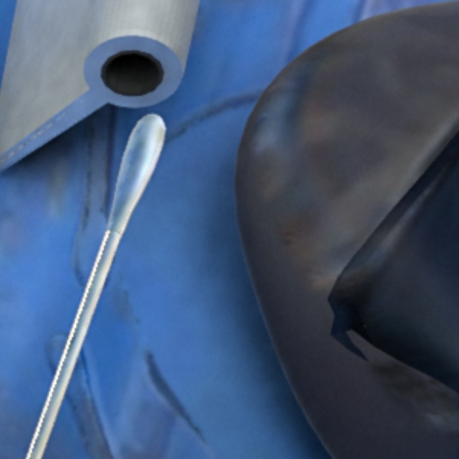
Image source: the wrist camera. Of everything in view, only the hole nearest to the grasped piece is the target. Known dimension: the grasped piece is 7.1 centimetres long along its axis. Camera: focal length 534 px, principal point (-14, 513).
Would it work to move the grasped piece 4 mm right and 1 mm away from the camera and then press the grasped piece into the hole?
No. That move goes the wrong way. Tilt the grasped piece's tail end 8° right, pivoting on its leading end. Shift the grasped piece 4 mm left and 1 mm away from the camera. Then guide it straight in.
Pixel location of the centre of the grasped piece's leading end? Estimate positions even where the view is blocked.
(154, 118)
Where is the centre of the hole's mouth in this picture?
(131, 74)
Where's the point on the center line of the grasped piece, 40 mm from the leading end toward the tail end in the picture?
(49, 414)
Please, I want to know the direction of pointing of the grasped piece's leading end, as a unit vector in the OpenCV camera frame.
[0.32, -0.94, -0.13]
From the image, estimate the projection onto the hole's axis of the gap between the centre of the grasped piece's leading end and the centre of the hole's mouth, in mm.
6 mm
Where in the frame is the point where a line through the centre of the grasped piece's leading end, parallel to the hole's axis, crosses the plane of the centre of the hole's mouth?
(165, 69)
